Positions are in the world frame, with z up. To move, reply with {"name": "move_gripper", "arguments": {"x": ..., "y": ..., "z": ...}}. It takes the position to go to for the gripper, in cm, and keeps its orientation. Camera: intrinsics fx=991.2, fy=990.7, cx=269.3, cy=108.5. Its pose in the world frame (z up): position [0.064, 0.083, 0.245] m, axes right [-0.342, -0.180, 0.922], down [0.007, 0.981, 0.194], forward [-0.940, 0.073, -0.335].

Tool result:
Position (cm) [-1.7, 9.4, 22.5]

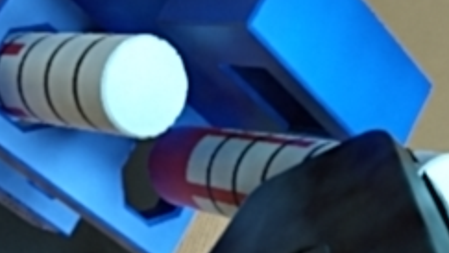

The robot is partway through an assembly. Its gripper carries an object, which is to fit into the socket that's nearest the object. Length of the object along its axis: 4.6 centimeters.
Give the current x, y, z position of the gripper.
[-1.7, 9.4, 22.5]
